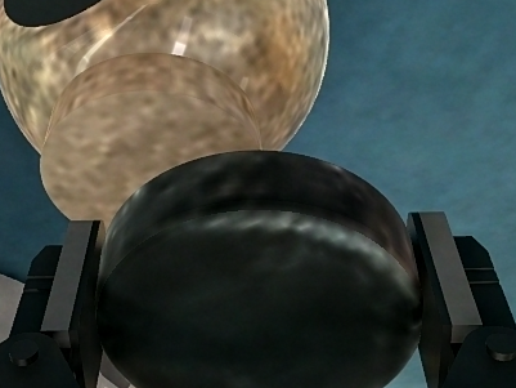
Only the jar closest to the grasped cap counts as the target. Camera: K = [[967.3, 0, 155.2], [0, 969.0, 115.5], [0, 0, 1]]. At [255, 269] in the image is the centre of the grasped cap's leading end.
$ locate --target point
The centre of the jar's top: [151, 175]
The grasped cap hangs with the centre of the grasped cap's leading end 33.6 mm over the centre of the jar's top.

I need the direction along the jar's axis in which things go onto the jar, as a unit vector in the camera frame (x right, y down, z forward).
[0.04, -0.68, 0.73]
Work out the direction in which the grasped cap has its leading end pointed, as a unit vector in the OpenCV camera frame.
[0.06, -0.60, 0.79]
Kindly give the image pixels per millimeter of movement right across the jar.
4.1
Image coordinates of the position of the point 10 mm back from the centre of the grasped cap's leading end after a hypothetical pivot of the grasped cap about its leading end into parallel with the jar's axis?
[256, 308]
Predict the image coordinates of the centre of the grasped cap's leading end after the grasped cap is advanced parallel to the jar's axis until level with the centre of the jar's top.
[250, 154]
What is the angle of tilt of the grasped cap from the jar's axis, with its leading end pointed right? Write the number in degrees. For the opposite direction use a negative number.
+1
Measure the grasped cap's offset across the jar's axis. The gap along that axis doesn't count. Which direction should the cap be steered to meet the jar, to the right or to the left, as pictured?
It should be steered to the left.
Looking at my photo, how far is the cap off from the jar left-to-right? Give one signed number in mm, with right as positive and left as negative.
+23.2 mm
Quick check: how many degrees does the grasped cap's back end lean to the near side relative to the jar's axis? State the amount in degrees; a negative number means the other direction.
+6
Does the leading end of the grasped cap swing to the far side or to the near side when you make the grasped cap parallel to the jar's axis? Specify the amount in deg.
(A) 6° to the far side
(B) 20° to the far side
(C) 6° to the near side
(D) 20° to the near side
C
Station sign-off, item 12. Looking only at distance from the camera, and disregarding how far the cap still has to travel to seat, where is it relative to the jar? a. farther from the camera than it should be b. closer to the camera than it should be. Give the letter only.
b
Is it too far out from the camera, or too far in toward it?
Too far in toward the camera, 7.2 mm.
